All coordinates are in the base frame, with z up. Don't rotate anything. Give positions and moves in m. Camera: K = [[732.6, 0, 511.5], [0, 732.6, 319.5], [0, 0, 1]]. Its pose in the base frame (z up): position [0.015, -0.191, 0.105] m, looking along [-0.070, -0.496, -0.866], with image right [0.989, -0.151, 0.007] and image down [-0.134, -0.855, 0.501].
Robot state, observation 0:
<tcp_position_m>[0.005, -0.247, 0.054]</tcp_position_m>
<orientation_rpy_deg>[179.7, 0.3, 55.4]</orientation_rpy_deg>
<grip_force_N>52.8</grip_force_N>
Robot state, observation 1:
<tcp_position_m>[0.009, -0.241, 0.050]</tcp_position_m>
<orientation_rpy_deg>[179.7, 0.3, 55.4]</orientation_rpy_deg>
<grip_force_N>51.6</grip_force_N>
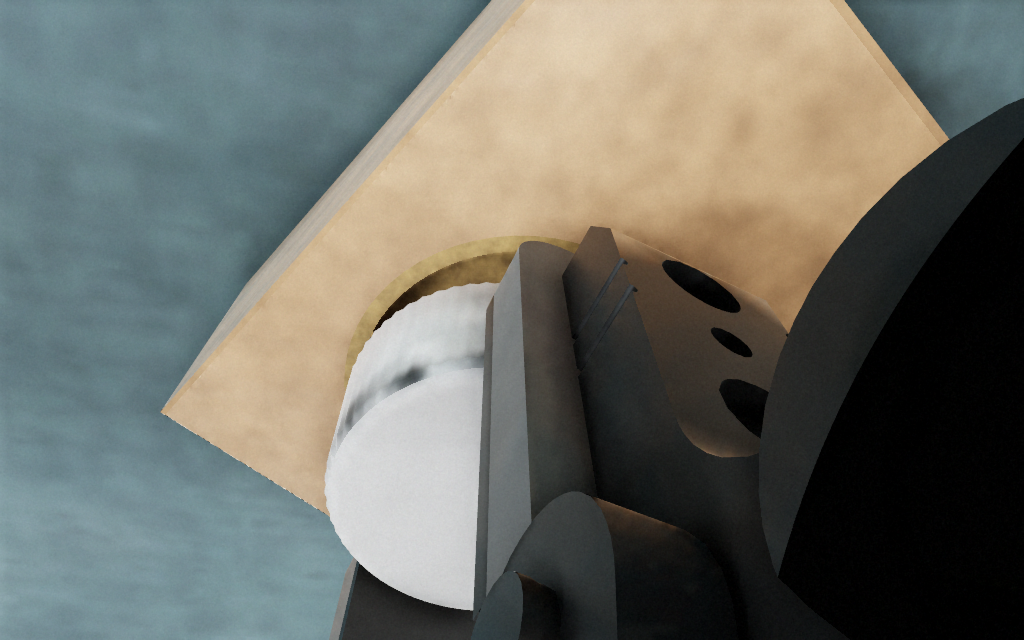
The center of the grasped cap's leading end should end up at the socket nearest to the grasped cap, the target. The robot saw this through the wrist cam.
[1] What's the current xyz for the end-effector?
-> [0.009, -0.241, 0.050]
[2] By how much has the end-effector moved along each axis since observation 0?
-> [0.004, 0.006, -0.004]
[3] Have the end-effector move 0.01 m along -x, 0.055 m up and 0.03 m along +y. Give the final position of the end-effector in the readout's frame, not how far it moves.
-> [-0.001, -0.211, 0.105]
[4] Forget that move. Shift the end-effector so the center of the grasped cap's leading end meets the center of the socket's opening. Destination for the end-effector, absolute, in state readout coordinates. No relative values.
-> [0.012, -0.244, 0.046]
